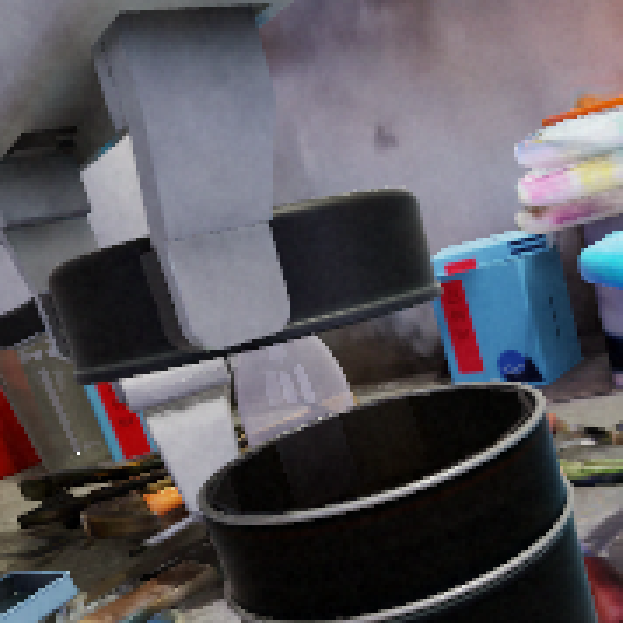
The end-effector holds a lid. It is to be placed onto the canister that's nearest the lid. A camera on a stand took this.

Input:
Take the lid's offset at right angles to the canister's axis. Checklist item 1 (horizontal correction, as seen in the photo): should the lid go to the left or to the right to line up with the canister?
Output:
Right

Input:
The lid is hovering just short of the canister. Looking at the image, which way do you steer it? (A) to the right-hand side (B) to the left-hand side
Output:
A

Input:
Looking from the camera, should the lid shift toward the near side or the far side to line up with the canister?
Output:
Near side

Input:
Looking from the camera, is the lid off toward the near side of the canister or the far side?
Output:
Far side

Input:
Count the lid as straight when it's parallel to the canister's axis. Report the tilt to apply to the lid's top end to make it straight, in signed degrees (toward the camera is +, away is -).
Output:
+5°
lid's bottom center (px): (265, 336)
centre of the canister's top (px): (370, 439)
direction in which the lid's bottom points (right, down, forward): [0.22, 0.95, 0.23]

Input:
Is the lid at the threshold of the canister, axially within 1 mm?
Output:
no
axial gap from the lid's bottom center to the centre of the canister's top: 2.7 cm
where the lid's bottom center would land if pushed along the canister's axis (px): (301, 445)
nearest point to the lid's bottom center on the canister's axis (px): (335, 324)
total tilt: 5°
